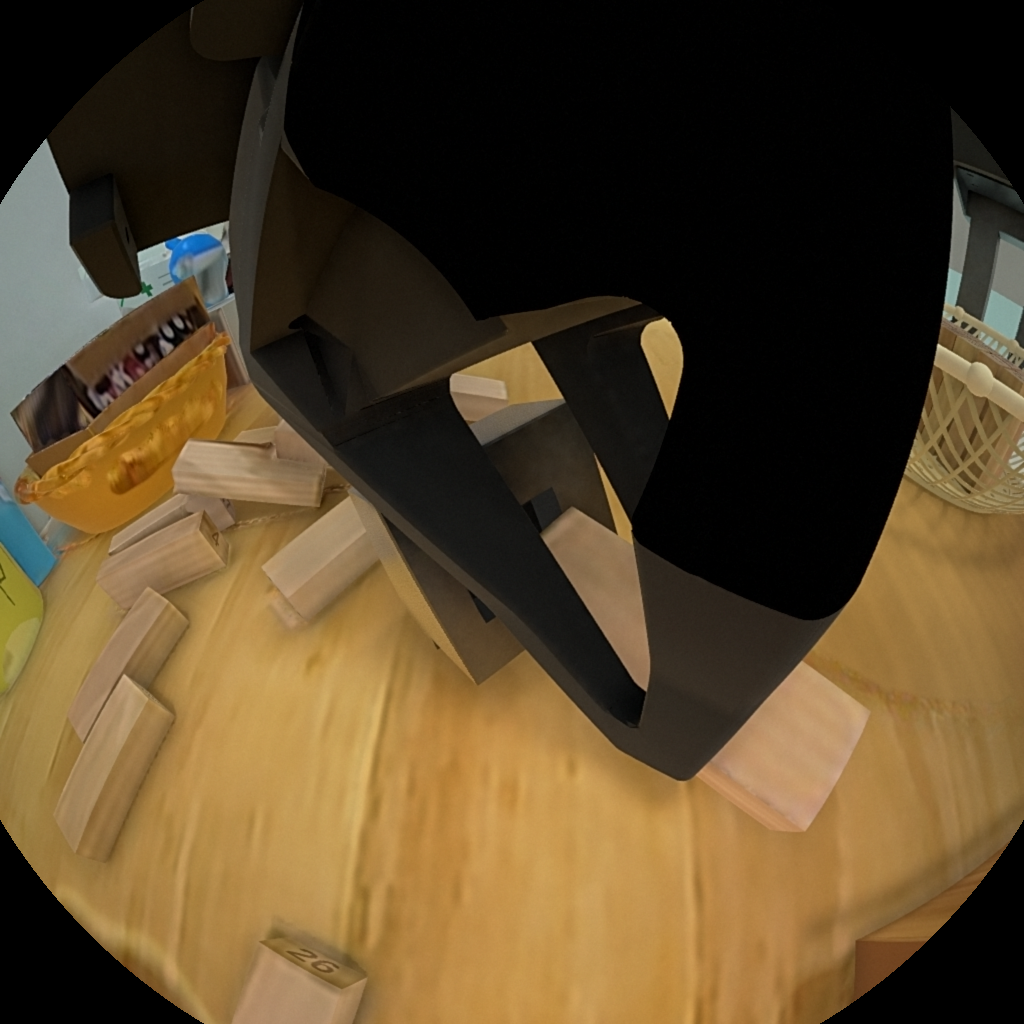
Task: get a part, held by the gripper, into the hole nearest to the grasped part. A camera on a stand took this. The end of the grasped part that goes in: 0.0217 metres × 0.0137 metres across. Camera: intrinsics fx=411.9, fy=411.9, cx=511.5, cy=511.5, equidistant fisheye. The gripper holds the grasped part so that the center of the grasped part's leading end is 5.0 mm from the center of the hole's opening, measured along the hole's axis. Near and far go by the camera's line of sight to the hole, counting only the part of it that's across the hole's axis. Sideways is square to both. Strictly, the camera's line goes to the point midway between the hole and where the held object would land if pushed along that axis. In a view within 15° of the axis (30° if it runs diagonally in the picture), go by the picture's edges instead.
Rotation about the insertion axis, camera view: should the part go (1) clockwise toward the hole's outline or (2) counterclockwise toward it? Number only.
1
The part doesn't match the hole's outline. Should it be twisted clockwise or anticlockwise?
clockwise
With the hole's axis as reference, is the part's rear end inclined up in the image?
No
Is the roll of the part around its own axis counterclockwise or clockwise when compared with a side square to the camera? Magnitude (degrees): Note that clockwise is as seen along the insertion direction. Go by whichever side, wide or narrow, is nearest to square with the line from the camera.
Clockwise, 21 degrees
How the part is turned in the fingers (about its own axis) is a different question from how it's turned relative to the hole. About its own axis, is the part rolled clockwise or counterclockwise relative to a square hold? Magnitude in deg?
Counterclockwise, 13 degrees
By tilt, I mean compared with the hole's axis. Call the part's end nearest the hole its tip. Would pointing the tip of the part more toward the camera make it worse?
Yes
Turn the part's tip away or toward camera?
away
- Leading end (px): [536, 559]
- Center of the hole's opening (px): [519, 554]
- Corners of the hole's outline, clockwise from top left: [448, 552], [552, 485], [577, 556], [485, 625]
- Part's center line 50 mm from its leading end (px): [753, 724]
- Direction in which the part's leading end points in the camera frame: [-0.67, -0.48, 0.57]
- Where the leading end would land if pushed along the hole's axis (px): [521, 553]
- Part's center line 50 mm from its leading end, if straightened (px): [786, 657]
